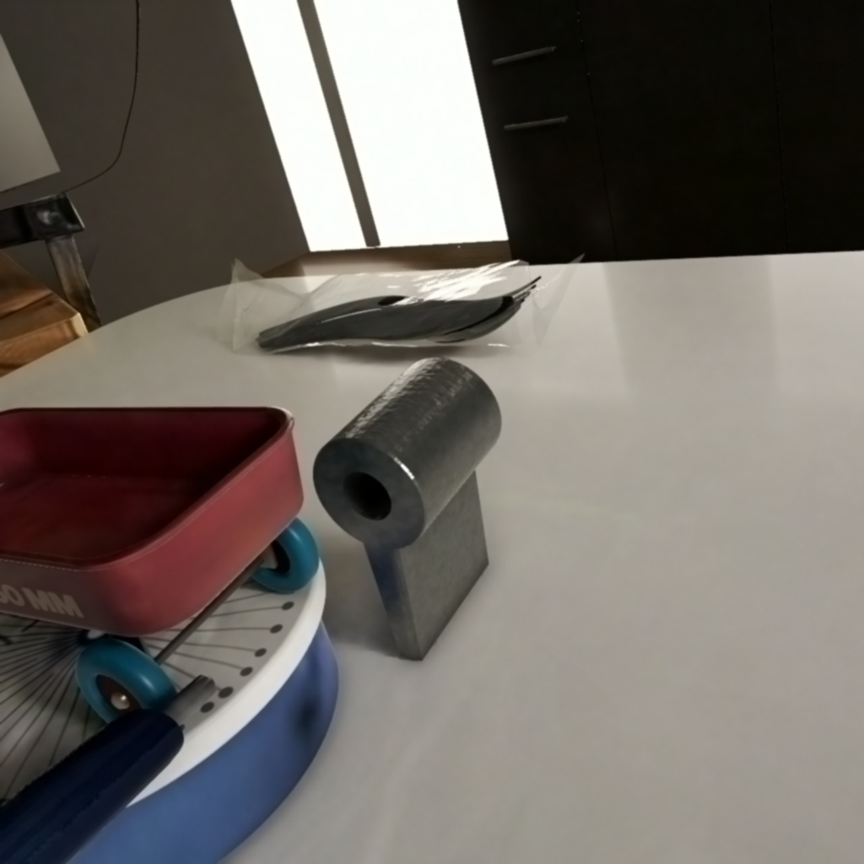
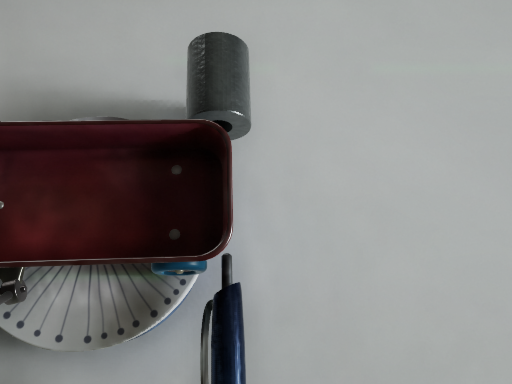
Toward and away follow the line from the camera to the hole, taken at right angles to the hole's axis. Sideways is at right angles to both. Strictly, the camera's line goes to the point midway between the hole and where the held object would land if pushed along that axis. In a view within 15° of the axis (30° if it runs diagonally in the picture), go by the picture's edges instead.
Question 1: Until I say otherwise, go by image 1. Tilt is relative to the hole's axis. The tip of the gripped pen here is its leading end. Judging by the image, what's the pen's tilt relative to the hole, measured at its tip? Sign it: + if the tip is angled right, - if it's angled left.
6°
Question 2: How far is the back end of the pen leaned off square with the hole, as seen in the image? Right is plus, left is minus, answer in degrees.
-6°
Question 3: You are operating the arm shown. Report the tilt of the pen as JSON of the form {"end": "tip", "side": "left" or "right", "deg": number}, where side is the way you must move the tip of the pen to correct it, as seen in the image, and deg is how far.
{"end": "tip", "side": "left", "deg": 6}
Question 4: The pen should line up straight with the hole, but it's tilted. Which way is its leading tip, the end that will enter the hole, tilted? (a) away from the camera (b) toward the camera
a
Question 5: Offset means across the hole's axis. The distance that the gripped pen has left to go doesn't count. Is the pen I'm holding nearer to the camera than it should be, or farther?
It's nearer than it should be.
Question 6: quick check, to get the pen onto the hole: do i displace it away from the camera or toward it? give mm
away from the camera, 2.0 mm
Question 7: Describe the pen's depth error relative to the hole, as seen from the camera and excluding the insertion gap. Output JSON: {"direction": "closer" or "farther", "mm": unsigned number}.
{"direction": "closer", "mm": 2.0}
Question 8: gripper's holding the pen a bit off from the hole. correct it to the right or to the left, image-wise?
to the left
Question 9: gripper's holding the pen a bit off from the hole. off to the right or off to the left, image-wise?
to the right
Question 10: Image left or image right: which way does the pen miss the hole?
Image right
